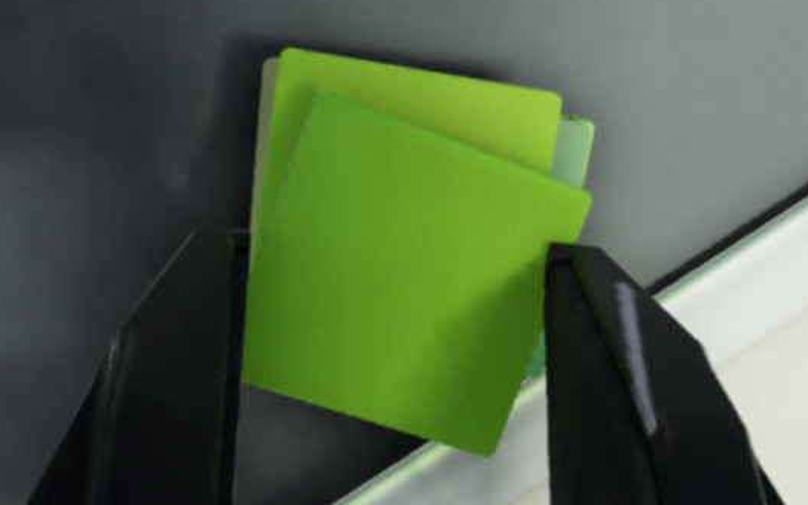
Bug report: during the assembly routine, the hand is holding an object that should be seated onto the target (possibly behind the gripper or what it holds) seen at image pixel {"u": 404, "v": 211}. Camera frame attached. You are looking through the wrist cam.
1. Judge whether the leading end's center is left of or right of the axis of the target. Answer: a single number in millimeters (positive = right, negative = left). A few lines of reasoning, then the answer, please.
Leading end at [405, 275], target at [404, 211]
Gap along the axis ≈ 4.1 mm
Pushed straight on, it lands at [401, 266]
Its miss has a component of 3.9 px left
Scale that way ≈ 10.51 px/mm
Offset = 3.9 / 10.51 = 0.4 mm
Answer: -0.4

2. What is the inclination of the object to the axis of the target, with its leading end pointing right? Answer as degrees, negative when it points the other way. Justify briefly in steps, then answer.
Leading end at [405, 275]
10 mm back along its center line: [419, 295]
If it were straight, that would be at [415, 301]
The difference has a component of 4.5 px right
At about 11.85 px/mm, that's 4.5 / 11.85 = 0.4 mm
Its rear end leans asin(0.4 / 10) = 2° that way, so its leading end points left
Answer: -2

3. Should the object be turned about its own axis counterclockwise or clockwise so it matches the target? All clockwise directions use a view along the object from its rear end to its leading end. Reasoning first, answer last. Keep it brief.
Across its leading end, its midline runs from [355, 408] to [456, 140]
Matched to the target, that would run from [385, 414] to [426, 132]
So it's rolled about 12° clockwise
Answer: Counterclockwise

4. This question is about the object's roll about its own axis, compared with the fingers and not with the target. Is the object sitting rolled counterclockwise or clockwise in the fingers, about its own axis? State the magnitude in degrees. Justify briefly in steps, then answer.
Across its leading end, its midline runs from [355, 408] to [456, 140]
Square in the fingers, that would run from [392, 415] to [419, 131]
So it's rolled about 15° clockwise
Answer: Clockwise, 15°

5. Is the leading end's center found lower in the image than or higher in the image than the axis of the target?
Lower

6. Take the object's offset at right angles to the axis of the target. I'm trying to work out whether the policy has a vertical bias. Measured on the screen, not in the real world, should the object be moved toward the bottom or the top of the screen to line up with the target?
Top

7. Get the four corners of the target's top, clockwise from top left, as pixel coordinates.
[279, 45], [565, 93], [518, 362], [242, 331]

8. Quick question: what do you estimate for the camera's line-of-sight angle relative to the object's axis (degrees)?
12°

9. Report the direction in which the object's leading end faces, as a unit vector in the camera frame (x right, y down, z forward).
[-0.22, -0.16, 0.96]

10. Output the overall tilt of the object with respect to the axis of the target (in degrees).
3°
